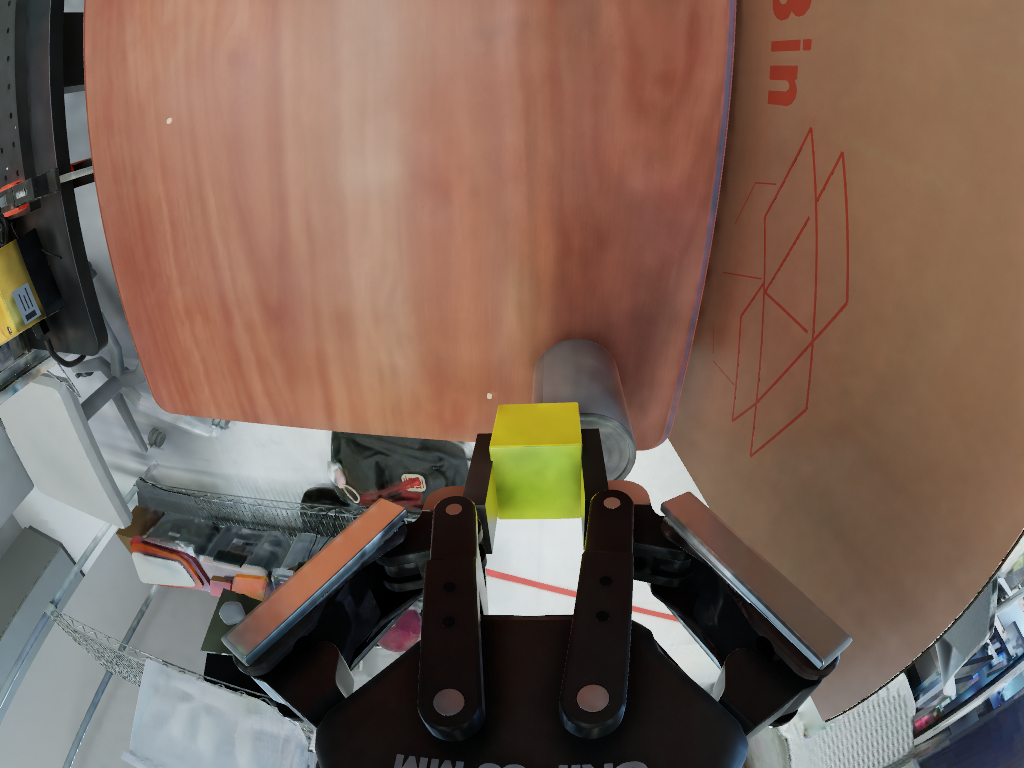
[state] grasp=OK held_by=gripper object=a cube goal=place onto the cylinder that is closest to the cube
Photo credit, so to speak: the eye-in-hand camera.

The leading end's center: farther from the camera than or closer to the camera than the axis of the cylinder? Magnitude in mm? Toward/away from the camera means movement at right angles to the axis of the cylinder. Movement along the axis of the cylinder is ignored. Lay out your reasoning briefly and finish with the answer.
Leading end at (540, 438), cylinder at (582, 457)
Gap along the axis ≈ 5.2 mm
Pushed straight on, it lands at (540, 430)
Its miss has a component of 28.5 px closer to the camera
Scale that way ≈ 1.99 px/mm
Offset = 28.5 / 1.99 = 14.3 mm
So: 14.3 mm closer
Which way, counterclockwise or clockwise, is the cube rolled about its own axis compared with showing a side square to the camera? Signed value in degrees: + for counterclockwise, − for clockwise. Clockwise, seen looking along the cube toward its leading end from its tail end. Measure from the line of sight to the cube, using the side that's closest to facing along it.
5
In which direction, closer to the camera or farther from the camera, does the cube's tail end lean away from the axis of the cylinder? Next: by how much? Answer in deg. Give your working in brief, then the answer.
If it were straight, the cube would be seen about 38° from end-on
It's seen about 32° from end-on
Its tail end leans 38 - 32 = 6° closer to the camera, so its leading end points farther from the camera
So: 6° closer
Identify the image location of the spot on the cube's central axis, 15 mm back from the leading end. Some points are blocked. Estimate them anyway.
(538, 461)
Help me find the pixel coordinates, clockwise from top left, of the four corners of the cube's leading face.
(498, 403), (578, 401), (578, 470), (505, 472)
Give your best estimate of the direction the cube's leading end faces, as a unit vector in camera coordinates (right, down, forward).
[0.08, -0.43, 0.90]
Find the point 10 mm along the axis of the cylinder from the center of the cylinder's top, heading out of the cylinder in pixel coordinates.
(584, 474)
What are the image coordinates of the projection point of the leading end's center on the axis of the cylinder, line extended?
(583, 465)
